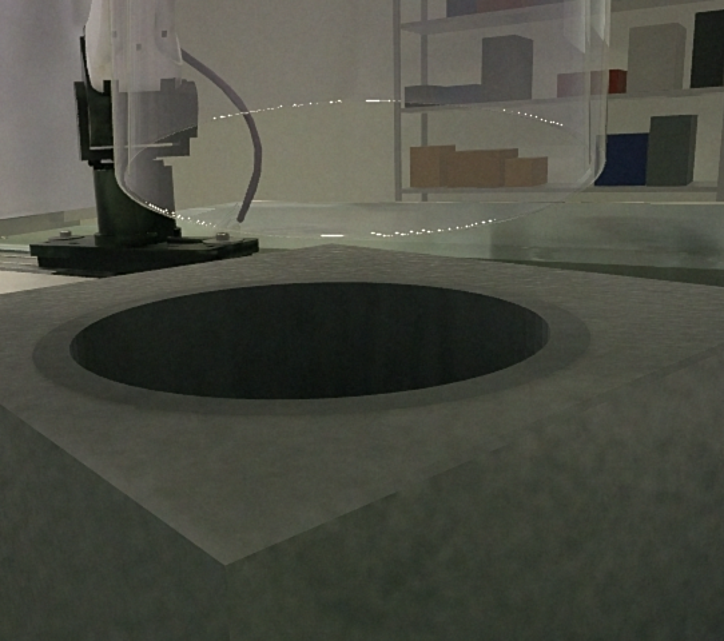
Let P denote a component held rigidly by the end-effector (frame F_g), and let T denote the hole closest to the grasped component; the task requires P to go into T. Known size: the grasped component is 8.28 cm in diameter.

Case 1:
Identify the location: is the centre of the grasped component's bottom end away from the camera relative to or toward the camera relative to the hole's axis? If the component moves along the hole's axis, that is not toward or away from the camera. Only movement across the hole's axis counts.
Away

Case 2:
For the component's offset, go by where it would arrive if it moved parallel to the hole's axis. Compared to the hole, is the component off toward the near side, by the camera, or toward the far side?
Toward the far side, 3.5 mm.

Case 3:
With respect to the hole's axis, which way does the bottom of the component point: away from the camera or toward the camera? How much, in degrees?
Away, 15°

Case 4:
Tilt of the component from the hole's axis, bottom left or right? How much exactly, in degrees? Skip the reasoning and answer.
0°

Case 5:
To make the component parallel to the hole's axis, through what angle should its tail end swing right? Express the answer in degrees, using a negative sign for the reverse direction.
0

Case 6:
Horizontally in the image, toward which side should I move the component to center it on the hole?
The left.

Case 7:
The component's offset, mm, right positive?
9.1 mm
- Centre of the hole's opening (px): (306, 324)
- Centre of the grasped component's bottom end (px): (352, 153)
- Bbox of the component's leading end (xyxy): [116, 101, 604, 241]
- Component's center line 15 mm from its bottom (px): (351, 65)
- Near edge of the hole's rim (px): (297, 399)
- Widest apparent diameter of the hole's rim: 479 px
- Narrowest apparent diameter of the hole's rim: 116 px
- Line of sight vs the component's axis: 74°
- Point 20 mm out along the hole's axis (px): (301, 213)
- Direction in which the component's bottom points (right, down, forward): [0.05, 0.88, 0.46]
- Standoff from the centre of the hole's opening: 30.0 mm
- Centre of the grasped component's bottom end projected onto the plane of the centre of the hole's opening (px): (355, 318)
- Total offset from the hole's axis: 9.8 mm
